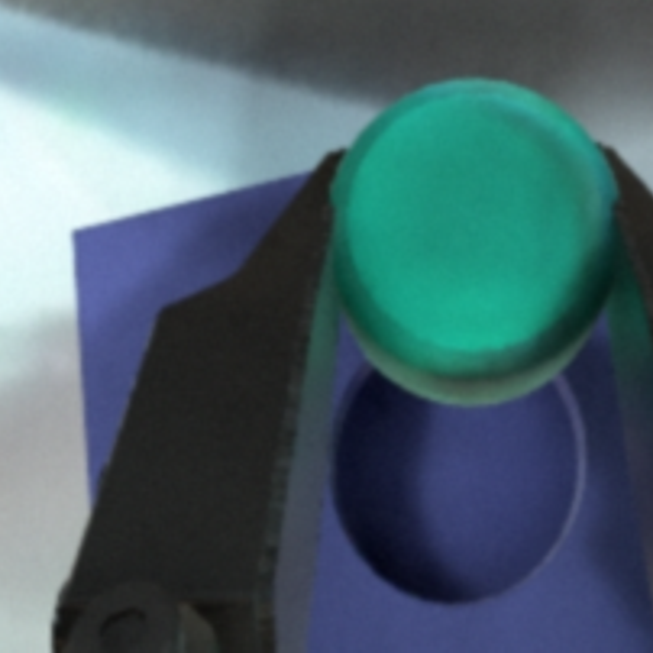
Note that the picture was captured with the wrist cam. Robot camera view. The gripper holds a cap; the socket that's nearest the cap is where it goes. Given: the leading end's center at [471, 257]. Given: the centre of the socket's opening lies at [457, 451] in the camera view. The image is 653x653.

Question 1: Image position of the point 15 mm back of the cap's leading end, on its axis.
[474, 221]
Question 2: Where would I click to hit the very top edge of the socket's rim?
[459, 314]
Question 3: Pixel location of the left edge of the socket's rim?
[327, 450]
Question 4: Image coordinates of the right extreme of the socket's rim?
[586, 451]
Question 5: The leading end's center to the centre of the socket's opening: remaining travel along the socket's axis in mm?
Can't tell exactly from nearly end-on: probably 16 to 32 mm. A side view would settle it.
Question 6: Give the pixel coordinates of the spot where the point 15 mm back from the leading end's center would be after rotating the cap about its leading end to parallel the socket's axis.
[473, 222]
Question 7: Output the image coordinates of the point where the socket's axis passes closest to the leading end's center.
[457, 430]
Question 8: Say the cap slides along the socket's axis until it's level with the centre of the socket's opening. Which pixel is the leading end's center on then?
[469, 299]
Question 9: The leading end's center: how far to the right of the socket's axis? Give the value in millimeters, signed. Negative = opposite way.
1
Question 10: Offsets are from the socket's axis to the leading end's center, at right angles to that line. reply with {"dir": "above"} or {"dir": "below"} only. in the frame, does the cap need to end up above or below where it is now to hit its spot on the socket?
{"dir": "below"}
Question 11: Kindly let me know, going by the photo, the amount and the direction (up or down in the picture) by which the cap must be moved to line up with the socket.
Down, 18 mm
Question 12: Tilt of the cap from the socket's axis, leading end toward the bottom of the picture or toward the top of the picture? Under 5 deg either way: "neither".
neither
